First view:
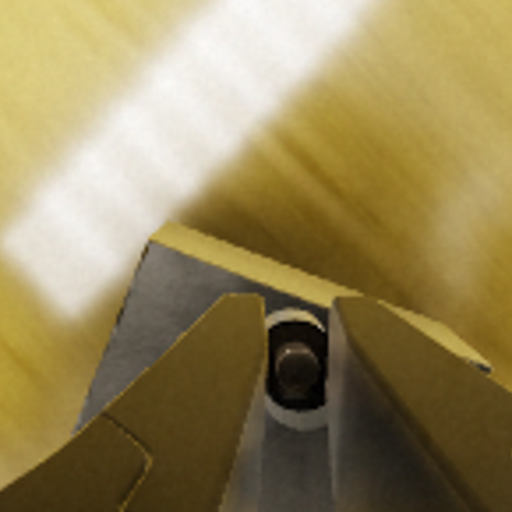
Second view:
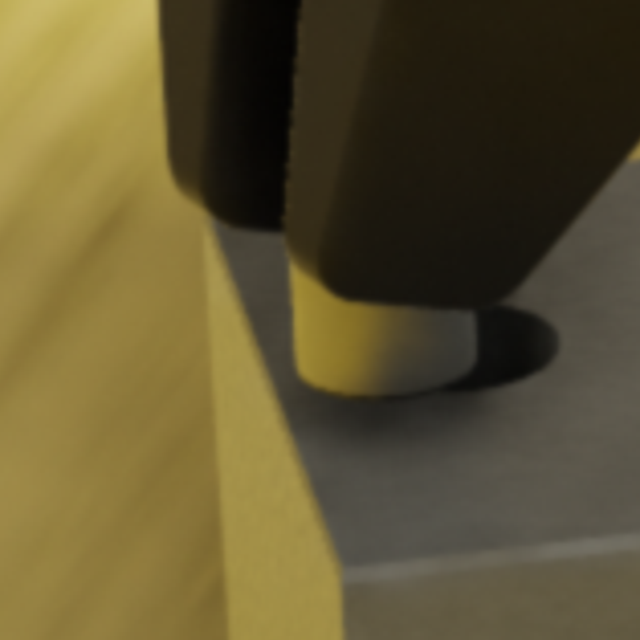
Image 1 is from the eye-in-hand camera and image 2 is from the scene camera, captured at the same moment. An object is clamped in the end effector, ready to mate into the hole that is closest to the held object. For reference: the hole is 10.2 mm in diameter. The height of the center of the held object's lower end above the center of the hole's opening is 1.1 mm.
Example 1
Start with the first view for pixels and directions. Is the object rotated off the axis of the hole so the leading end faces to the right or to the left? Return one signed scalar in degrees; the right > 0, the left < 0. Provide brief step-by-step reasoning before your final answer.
Leading end at (289, 346)
10 mm back along its center line: (296, 365)
If it were straight, that would be at (293, 364)
The difference has a component of 2.2 px to the right
At about 9.81 px/mm, that's 2.2 / 9.81 = 0.2 mm
Its tail end leans asin(0.2 / 10) = 1° that way, so its leading end points to the left
Answer: -1
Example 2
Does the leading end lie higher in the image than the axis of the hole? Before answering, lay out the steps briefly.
Leading end at (289, 346), hole at (306, 386)
Gap along the axis ≈ 1.1 mm
Pushed straight in, it lands at (289, 344)
Its miss has a component of 42.3 px toward the top of the picture
Scale that way ≈ 8.63 px/mm
Offset = 42.3 / 8.63 = 4.9 mm
Answer: yes
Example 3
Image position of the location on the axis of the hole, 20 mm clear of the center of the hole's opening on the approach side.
(318, 432)
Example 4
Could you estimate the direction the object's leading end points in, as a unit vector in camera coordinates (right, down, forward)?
[0.04, 0.06, 1.00]
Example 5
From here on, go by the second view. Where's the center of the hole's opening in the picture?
(454, 347)
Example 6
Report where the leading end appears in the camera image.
(386, 367)
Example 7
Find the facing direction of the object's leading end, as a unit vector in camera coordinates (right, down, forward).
[0.05, 0.95, 0.32]
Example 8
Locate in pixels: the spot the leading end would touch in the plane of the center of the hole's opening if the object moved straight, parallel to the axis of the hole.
(388, 387)
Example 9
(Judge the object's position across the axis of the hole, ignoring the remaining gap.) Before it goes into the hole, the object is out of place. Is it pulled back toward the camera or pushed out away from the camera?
Pulled back
